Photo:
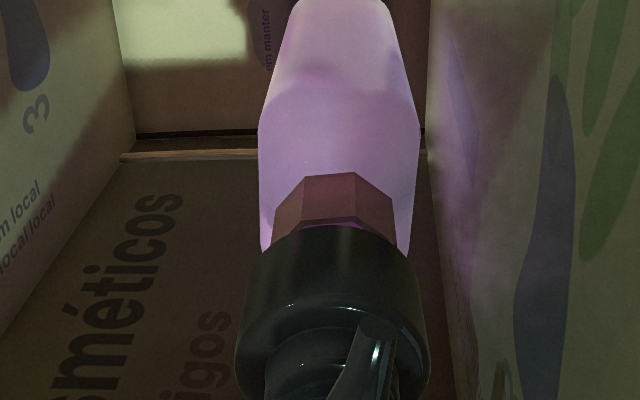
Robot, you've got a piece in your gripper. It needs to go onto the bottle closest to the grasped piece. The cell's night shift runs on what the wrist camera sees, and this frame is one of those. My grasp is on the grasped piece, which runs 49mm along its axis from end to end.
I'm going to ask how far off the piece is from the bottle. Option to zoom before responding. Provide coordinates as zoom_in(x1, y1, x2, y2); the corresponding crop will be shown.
zoom_in(200, 50, 550, 400)
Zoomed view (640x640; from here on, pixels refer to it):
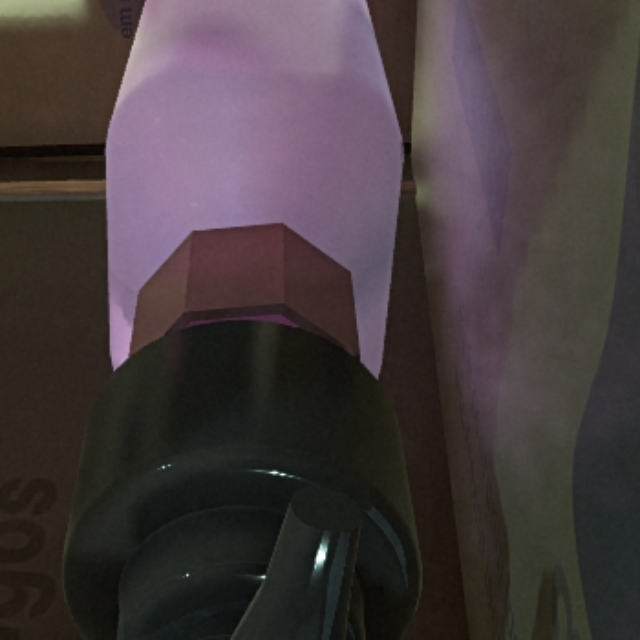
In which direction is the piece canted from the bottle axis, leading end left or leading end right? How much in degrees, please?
0.3° left
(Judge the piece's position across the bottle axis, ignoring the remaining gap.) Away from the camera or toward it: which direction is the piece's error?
Toward the camera.
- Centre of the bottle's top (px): (246, 406)
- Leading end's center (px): (242, 453)
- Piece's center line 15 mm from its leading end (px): (241, 545)
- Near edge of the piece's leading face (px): (243, 319)
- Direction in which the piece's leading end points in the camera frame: [0.02, -0.51, 0.86]
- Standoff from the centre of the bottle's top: 11 mm
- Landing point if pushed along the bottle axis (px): (243, 394)
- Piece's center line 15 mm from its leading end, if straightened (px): (240, 545)
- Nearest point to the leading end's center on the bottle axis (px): (246, 465)
